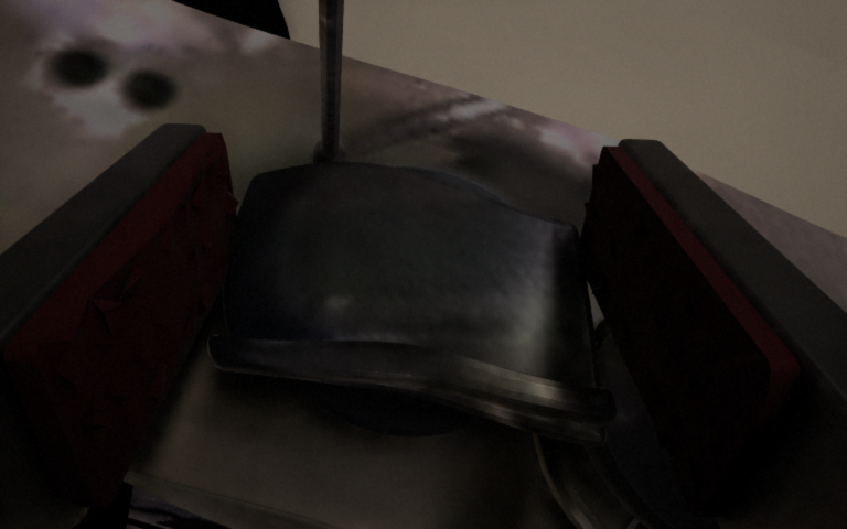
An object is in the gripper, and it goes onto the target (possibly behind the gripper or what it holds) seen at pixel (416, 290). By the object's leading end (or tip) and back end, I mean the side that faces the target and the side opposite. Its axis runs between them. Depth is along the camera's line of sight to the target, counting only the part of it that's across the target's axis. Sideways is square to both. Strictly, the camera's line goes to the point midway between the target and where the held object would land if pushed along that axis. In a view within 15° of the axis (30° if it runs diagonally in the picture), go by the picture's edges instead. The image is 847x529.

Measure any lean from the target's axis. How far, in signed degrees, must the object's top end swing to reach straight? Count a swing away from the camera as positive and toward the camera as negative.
-5°
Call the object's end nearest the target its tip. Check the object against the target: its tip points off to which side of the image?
Right
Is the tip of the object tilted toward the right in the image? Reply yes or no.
yes
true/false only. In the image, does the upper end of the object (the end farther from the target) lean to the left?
true
